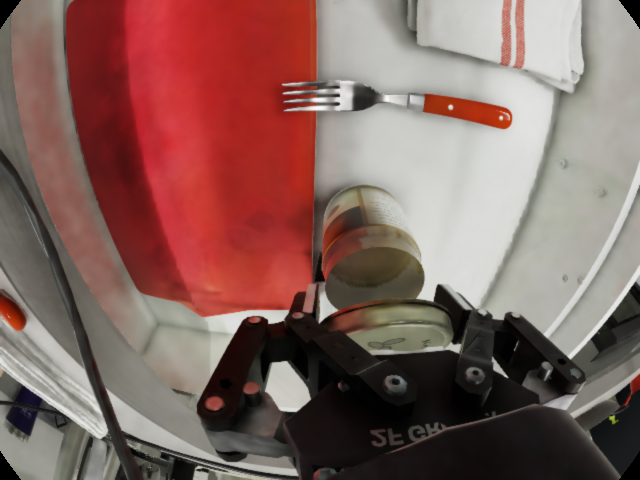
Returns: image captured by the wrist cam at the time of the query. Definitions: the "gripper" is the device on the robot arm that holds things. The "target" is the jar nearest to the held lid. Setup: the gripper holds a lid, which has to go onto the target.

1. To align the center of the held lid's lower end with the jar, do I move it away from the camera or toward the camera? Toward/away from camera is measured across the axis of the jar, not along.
away
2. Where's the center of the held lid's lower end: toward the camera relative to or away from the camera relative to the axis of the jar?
toward
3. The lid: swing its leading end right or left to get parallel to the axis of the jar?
left
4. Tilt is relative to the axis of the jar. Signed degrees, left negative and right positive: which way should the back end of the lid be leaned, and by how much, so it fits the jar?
+3°
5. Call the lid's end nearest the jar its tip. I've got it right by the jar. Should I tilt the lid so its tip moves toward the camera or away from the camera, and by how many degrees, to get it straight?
Tip away from the camera, 11°
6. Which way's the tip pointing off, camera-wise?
Toward the camera.
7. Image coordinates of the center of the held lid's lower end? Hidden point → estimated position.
(384, 332)
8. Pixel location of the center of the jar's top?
(375, 287)
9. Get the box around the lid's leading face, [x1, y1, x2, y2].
[315, 297, 451, 354]
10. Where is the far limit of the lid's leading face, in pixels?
(387, 352)
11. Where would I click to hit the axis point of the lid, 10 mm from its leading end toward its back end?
(385, 349)
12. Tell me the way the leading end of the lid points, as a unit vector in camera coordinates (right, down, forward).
[0.03, -0.73, 0.68]
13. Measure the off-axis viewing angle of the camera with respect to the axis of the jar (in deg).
47 deg
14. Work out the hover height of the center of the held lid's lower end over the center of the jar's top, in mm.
39.0 mm
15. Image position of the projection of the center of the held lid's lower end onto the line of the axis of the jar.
(383, 336)
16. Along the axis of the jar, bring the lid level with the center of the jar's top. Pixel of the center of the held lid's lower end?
(376, 282)
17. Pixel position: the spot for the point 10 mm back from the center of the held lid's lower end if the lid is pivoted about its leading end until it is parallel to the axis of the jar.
(386, 347)
